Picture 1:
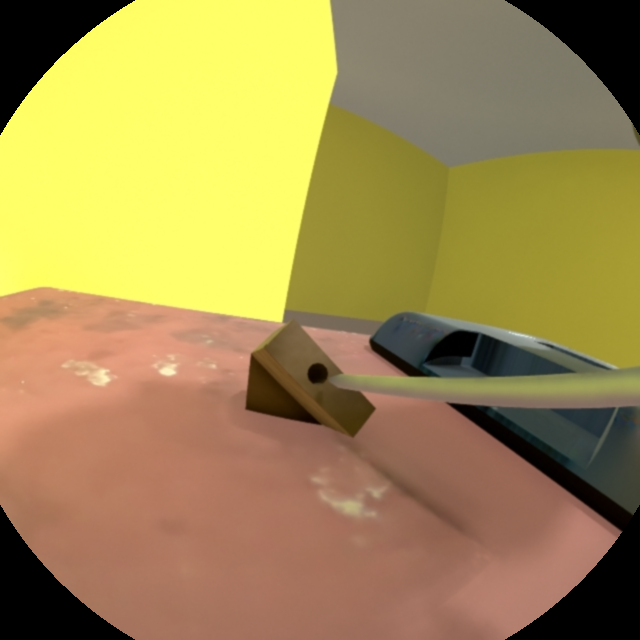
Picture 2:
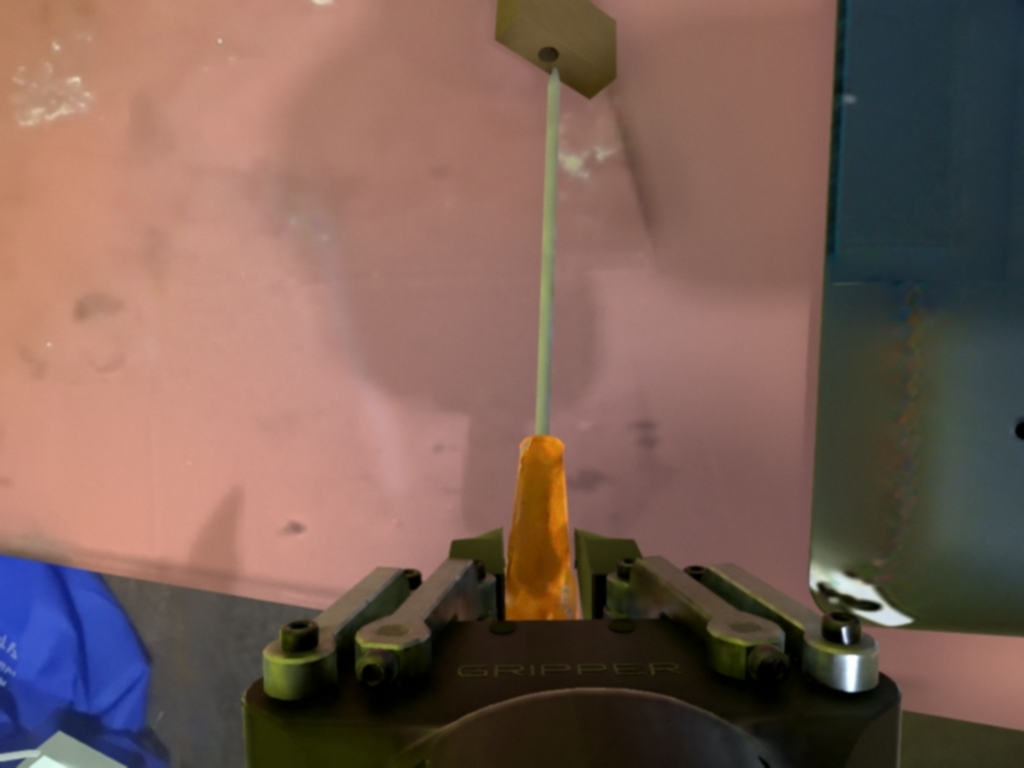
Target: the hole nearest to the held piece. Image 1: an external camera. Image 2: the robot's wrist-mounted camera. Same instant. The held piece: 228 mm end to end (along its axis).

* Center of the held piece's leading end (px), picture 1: [330, 379]
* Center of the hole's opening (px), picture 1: [317, 373]
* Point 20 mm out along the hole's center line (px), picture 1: [347, 374]
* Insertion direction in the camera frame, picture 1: [-0.39, 0.19, 0.90]
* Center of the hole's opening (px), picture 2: [548, 54]
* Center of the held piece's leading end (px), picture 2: [554, 69]
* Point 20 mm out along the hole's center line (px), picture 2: [546, 98]
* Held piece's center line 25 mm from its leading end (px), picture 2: [552, 126]
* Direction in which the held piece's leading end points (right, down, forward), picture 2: [0.05, -0.93, 0.38]
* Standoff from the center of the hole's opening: 5 mm
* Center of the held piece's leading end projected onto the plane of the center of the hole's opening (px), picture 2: [555, 58]
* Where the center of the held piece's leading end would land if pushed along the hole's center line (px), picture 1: [324, 379]

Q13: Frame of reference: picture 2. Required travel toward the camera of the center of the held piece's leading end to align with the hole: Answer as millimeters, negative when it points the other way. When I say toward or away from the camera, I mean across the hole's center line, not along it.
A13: 2

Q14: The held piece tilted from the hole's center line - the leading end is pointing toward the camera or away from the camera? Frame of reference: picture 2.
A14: Toward

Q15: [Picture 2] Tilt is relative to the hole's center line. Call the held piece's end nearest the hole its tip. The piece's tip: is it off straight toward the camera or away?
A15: Toward, by 2°.
